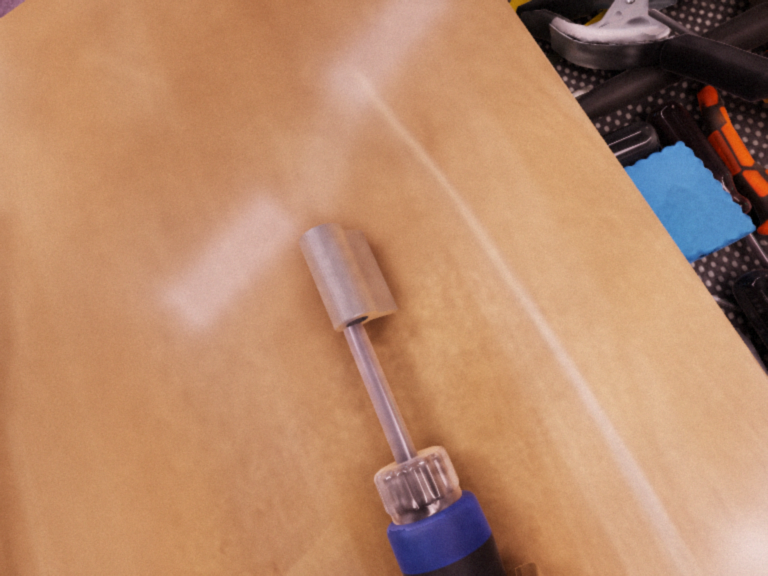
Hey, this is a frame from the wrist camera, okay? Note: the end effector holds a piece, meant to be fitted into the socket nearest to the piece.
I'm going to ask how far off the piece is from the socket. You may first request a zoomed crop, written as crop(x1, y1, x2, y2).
crop(290, 300, 400, 410)
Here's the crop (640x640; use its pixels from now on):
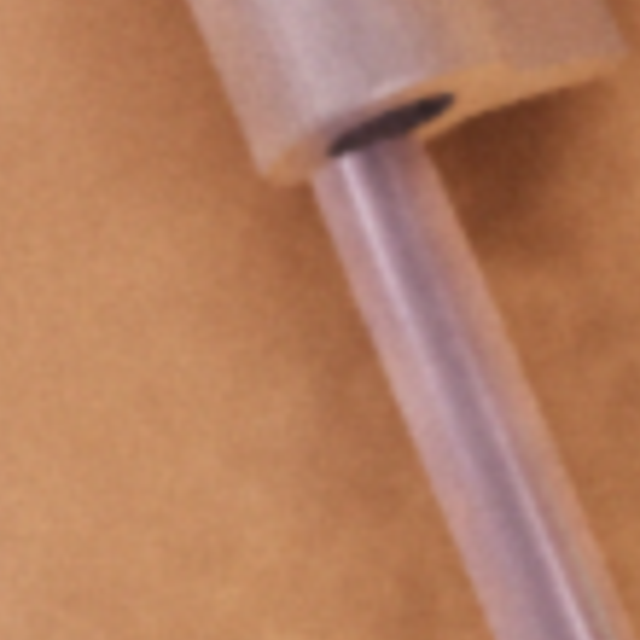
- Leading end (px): (365, 159)
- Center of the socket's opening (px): (391, 125)
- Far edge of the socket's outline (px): (397, 138)
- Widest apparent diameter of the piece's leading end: 119 px
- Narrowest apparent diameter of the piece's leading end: 24 px
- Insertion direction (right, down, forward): [-0.40, -0.88, 0.25]
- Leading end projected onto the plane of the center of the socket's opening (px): (357, 141)
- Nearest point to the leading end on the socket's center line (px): (399, 143)

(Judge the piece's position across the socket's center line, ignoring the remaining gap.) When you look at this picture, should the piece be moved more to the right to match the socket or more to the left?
right

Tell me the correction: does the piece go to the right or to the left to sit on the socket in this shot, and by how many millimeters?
To the right, 2.5 millimeters
